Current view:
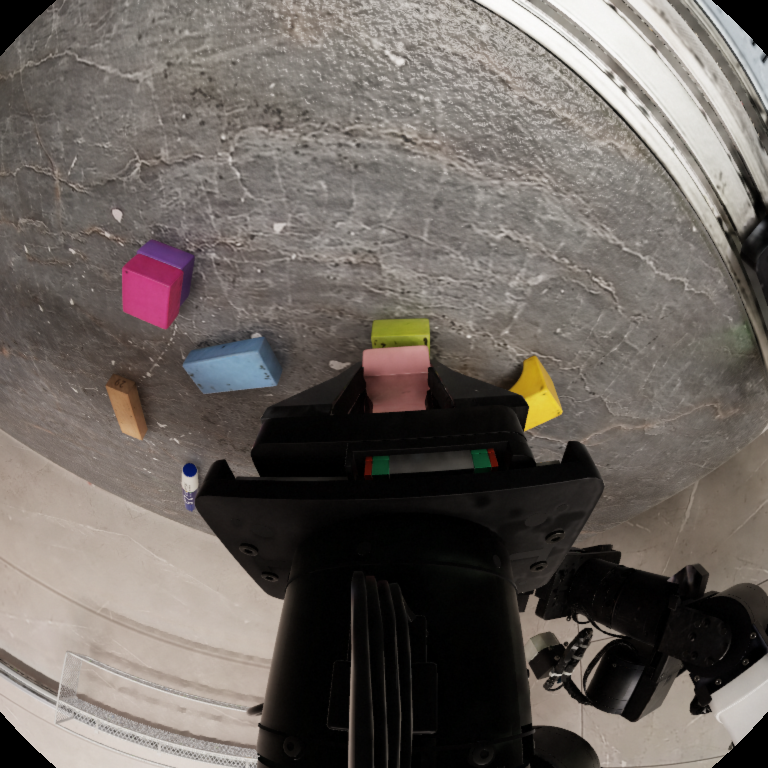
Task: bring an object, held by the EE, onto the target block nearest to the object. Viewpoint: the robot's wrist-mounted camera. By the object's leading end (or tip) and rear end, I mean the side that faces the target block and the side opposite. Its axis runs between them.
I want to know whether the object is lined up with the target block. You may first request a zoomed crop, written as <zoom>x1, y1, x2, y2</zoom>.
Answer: <zoom>290, 210, 510, 430</zoom>
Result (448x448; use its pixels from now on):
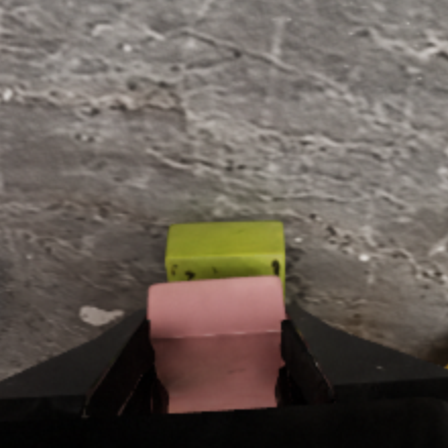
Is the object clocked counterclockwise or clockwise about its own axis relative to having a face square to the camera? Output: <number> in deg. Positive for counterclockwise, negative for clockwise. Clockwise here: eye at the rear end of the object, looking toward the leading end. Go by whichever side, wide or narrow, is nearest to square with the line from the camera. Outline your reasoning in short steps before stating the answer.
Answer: Across its leading end, its midline runs from x=164, y=352 to x=279, y=344
Square to the camera, that would run from x=164, y=351 to x=279, y=345
So it's rolled about 2° counterclockwise
So: 2
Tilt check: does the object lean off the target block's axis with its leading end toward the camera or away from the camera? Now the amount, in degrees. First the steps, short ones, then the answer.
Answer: If it were straight, the object would be seen about 46° from end-on
It's seen about 58° from end-on
Its rear end leans 58 - 46 = 12° away from the camera, so its leading end points toward the camera
So: toward, 12°
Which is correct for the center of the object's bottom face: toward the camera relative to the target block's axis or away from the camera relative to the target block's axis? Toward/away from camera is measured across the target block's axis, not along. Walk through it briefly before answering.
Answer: Leading end at x=221, y=348, target block at x=230, y=342
Gap along the axis ≈ 10.6 mm
Pushed straight on, it lands at x=222, y=319
Its miss has a component of 22.7 px toward the camera
Scale that way ≈ 2.64 px/mm
Offset = 22.7 / 2.64 = 8.6 mm
So: toward
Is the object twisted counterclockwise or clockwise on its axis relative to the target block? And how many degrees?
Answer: 0°
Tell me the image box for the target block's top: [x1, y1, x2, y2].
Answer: [163, 254, 285, 413]
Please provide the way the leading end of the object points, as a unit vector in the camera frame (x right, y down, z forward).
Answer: [-0.02, -0.86, 0.52]
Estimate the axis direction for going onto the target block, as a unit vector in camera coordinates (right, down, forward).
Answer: [0.06, -0.72, 0.69]
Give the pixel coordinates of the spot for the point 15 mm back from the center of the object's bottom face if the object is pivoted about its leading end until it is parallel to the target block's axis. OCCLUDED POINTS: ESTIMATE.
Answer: x=219, y=393
